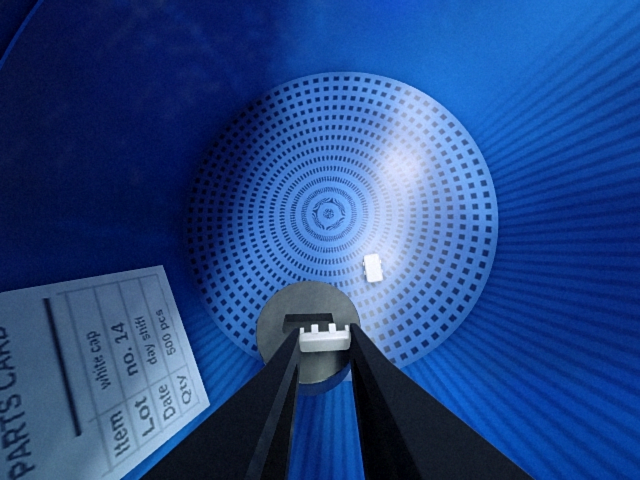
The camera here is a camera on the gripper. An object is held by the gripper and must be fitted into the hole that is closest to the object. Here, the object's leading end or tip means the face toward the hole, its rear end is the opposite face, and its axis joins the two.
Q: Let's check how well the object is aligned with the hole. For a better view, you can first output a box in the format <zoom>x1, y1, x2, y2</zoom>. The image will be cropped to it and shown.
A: <zoom>260, 260, 410, 410</zoom>
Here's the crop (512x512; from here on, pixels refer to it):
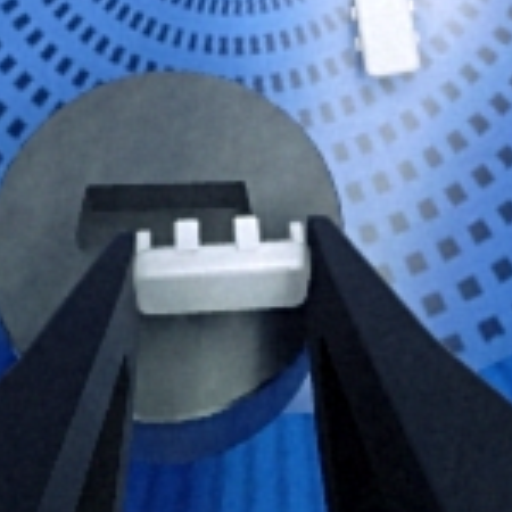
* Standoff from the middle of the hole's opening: 3 mm
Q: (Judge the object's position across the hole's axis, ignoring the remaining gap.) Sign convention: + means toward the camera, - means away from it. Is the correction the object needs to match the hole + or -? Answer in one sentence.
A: The correction is -.
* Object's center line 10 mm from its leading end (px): (221, 260)
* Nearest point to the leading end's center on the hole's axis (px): (164, 206)
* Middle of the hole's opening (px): (165, 214)
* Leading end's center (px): (220, 290)
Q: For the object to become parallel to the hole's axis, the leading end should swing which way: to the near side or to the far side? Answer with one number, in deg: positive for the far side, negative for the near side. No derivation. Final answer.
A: +1
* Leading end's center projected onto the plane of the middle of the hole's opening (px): (220, 297)
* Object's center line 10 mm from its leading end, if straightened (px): (221, 262)
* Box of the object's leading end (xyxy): [146, 267, 295, 317]
